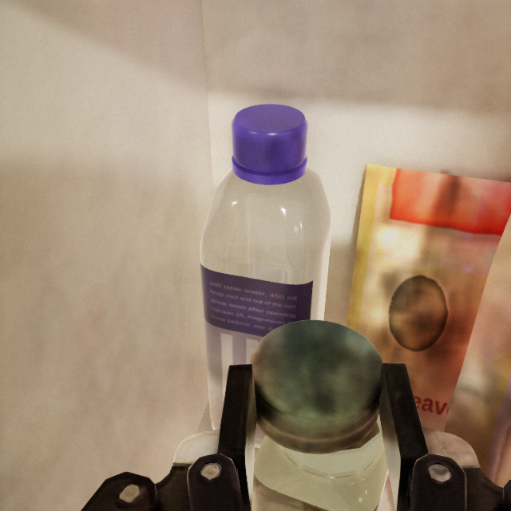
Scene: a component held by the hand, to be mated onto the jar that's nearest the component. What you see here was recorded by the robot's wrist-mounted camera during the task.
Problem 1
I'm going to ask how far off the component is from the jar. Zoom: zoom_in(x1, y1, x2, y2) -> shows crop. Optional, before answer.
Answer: zoom_in(210, 240, 460, 490)
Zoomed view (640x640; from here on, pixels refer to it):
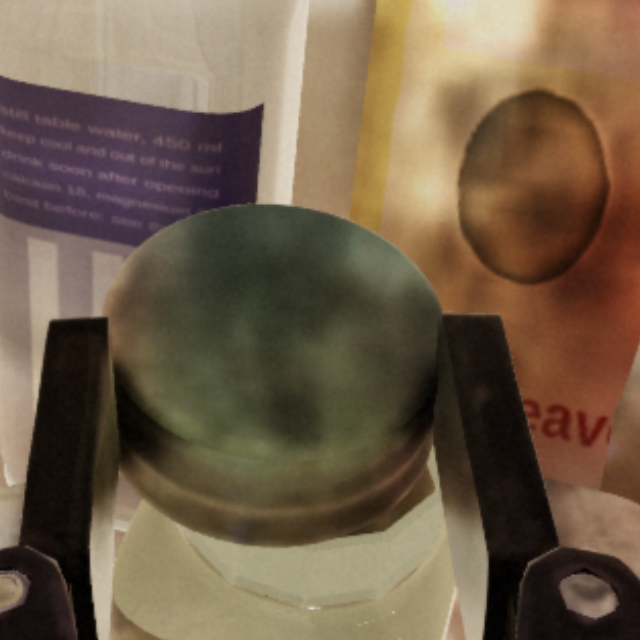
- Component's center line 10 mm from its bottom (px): (268, 348)
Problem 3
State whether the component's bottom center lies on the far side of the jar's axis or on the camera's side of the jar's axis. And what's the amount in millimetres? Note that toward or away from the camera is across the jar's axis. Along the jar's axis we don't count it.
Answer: 2.5 mm to the camera's side
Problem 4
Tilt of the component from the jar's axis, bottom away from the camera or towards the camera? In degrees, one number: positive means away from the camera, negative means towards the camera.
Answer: -1
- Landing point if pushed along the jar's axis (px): (263, 432)
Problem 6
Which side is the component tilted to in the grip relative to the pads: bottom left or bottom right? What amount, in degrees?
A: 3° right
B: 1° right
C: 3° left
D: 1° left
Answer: C
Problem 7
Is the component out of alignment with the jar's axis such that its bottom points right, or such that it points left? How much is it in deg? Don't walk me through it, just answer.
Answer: 1° right
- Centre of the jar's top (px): (311, 424)
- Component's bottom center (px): (265, 401)
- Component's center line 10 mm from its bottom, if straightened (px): (269, 350)
